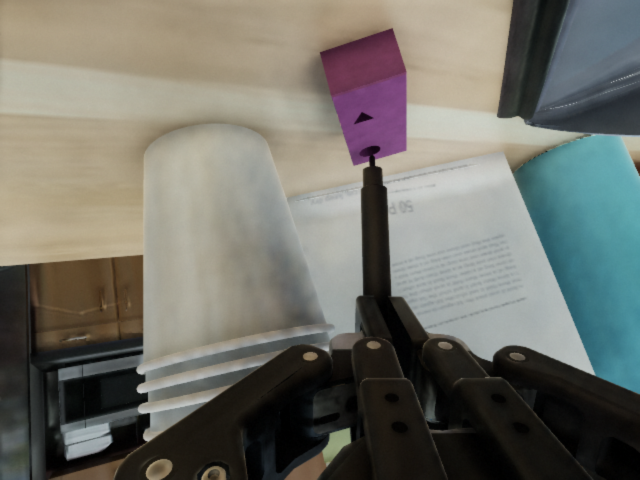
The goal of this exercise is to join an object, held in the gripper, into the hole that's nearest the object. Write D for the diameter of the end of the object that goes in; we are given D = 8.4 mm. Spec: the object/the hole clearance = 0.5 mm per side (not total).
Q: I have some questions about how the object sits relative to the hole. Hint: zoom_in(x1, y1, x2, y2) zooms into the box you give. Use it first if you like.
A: zoom_in(320, 120, 420, 220)
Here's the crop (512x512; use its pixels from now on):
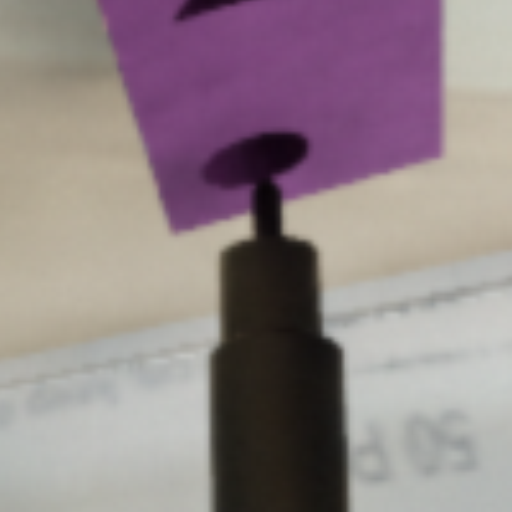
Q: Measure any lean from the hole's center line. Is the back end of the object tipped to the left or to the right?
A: left
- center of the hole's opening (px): [255, 160]
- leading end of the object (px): [265, 180]
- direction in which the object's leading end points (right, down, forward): [0.00, -0.97, 0.25]
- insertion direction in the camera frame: [-0.22, -0.94, 0.26]
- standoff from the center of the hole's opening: 2.9 mm
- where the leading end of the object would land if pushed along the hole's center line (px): [257, 149]
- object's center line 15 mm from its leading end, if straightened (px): [310, 342]
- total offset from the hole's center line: 2.0 mm
